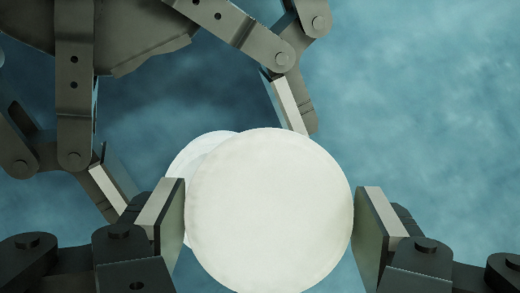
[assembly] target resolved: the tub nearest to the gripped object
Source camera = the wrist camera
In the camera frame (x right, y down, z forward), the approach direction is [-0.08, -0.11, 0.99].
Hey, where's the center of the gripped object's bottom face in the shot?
[268, 209]

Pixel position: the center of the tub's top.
[223, 202]

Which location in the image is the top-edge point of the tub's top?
[223, 144]

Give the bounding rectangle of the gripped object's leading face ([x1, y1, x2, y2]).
[187, 128, 349, 288]

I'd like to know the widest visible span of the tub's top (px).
116 px

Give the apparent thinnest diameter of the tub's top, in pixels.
111 px

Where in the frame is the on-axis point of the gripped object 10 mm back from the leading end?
[269, 214]

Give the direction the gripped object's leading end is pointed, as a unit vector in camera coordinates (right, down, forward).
[-0.01, -0.05, 1.00]

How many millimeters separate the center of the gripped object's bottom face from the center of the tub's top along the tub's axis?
Unclear when looking along the axis: roughly 6 to 26 mm. A look from the side would help.

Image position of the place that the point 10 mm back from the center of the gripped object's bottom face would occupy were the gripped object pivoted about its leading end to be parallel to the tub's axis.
[271, 216]

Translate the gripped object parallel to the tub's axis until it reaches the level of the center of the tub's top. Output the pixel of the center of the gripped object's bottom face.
[262, 196]

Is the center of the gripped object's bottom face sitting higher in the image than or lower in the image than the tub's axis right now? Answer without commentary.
higher

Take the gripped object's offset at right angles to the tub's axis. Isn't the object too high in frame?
Yes

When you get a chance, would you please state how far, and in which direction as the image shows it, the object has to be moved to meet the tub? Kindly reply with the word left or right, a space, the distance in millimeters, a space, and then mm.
left 14.9 mm

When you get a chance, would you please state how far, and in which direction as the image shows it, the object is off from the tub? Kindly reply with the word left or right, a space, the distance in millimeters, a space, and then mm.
right 14.9 mm

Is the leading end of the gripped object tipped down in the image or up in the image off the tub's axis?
down

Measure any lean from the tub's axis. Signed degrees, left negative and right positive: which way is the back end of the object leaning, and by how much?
-4°

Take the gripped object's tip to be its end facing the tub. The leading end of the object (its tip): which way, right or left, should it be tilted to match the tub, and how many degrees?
Left, 4°
